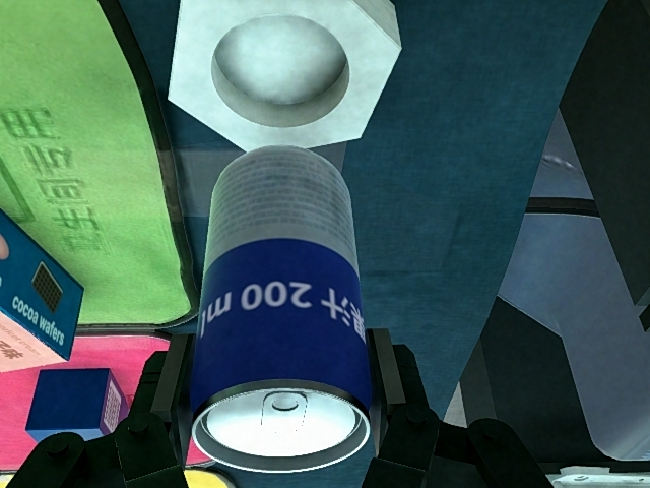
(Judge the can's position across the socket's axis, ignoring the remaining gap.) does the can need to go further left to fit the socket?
yes
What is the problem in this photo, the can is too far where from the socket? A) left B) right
B
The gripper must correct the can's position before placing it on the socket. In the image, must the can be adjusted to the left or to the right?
To the left
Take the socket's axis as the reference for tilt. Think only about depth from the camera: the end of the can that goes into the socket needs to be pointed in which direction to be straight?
Toward the camera
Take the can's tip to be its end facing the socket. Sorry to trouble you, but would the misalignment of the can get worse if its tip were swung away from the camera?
Yes
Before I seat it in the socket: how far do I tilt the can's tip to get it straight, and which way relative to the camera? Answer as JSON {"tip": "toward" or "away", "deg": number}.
{"tip": "toward", "deg": 6}
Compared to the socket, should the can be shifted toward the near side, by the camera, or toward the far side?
Toward the near side, 29.1 mm.
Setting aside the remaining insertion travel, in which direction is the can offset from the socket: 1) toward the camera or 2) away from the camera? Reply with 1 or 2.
2
